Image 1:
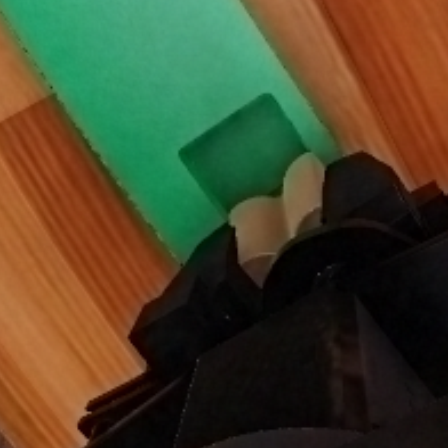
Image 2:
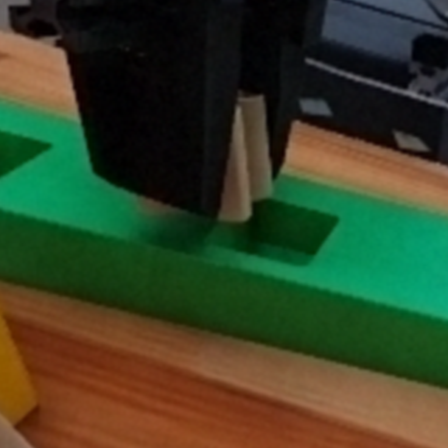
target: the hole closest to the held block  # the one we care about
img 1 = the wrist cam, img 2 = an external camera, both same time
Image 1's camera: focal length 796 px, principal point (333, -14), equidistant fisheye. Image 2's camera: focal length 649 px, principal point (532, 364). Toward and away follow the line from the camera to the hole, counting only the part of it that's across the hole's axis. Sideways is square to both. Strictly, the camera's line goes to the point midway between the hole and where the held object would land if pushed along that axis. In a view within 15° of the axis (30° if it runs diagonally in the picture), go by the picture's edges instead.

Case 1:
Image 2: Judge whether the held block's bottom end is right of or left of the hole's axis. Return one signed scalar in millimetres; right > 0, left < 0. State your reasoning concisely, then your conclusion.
Leading end at (209, 201), hole at (275, 228)
Gap along the axis ≈ 4.9 mm
Pushed straight in, it lands at (212, 218)
Its miss has a component of 62.1 px left
Scale that way ≈ 4.25 px/mm
Offset = 62.1 / 4.25 = 14.6 mm
So: -14.6
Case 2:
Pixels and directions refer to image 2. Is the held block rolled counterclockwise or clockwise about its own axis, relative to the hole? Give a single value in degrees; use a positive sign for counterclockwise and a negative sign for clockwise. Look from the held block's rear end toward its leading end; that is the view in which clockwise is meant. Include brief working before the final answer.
Across its leading end, its midline runs from (157, 196) to (261, 207)
Matched to the hole, that would run from (161, 194) to (258, 209)
So it's rolled about 8° counterclockwise
So: 8
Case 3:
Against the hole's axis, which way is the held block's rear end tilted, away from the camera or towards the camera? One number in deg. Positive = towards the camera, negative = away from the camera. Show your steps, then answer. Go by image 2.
If it were straight, the held block would be seen about 59° from end-on
It's seen about 71° from end-on
Its rear end leans 71 - 59 = 12° away from the camera, so its leading end points towards the camera
So: -12
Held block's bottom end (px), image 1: (301, 216)
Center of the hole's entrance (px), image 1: (253, 165)
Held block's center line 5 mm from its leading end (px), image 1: (304, 226)
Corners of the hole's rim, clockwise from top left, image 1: (174, 152), (268, 89), (329, 177), (238, 239)
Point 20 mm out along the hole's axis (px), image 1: (266, 190)
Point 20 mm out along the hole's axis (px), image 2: (270, 156)
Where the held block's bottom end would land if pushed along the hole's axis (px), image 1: (297, 209)
